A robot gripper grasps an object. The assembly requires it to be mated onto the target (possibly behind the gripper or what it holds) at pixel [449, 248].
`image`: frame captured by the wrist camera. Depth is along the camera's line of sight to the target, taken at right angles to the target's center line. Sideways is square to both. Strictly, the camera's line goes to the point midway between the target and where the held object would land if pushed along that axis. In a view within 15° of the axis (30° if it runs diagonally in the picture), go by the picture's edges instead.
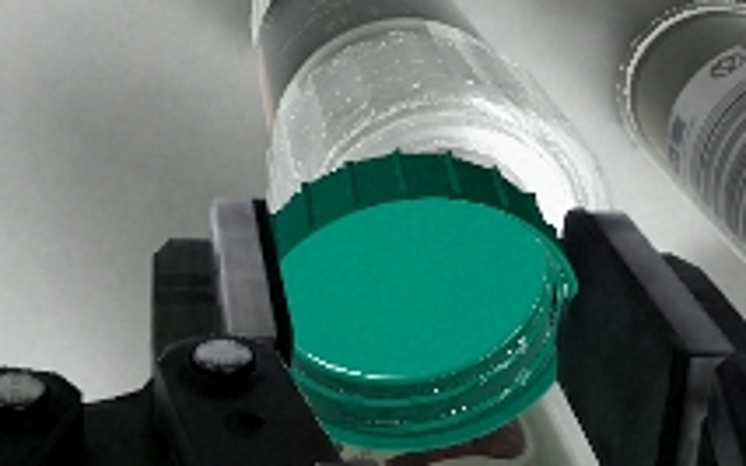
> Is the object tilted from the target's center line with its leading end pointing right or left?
Right

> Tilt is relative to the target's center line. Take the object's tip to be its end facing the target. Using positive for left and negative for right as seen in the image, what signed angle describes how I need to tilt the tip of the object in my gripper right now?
5.8°

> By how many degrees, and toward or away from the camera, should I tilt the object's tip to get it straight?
13.9 degrees, away from the camera.

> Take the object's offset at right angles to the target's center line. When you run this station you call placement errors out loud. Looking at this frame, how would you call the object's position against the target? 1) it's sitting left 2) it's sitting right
1

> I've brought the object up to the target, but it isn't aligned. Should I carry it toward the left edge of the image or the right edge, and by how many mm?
The right edge, 7 mm

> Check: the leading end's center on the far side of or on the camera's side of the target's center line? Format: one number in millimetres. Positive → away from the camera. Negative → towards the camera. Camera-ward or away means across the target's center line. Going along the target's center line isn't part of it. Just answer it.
-6

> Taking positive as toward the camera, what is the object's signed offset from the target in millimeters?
+6 mm
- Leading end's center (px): (400, 268)
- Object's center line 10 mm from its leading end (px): (411, 323)
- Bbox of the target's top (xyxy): [313, 120, 586, 371]
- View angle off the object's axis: 41.2°
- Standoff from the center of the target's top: 13 mm
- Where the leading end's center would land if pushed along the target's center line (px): (385, 227)
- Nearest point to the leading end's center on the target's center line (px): (468, 291)
